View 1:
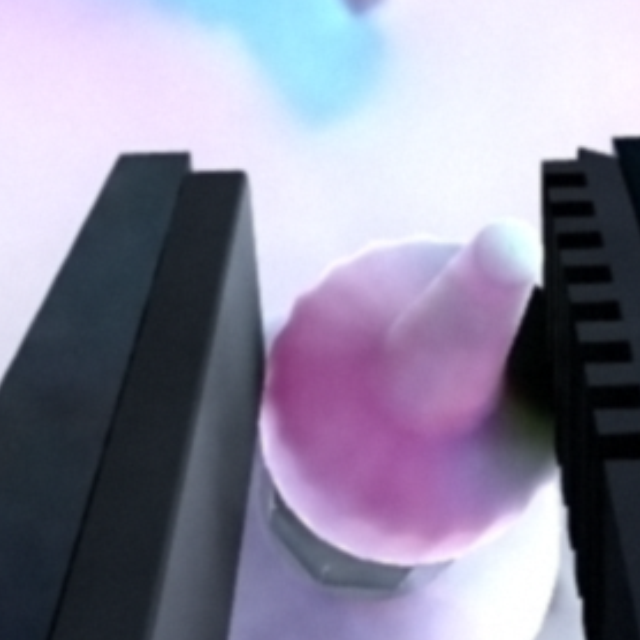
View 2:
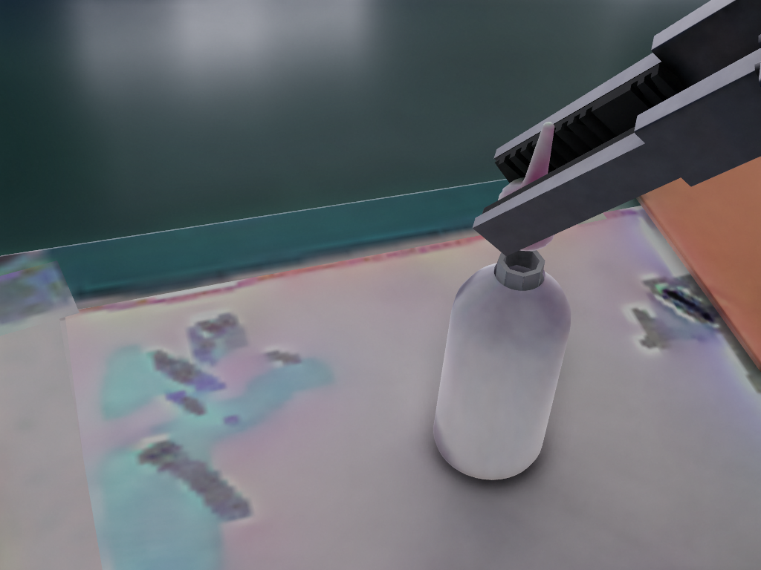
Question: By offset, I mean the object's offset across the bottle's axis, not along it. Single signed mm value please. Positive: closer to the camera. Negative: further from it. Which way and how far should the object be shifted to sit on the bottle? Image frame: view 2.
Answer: 0.8
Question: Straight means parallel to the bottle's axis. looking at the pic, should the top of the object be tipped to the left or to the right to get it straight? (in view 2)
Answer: left
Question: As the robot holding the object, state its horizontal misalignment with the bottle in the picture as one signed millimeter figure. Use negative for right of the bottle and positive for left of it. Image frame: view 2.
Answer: +0.8 mm
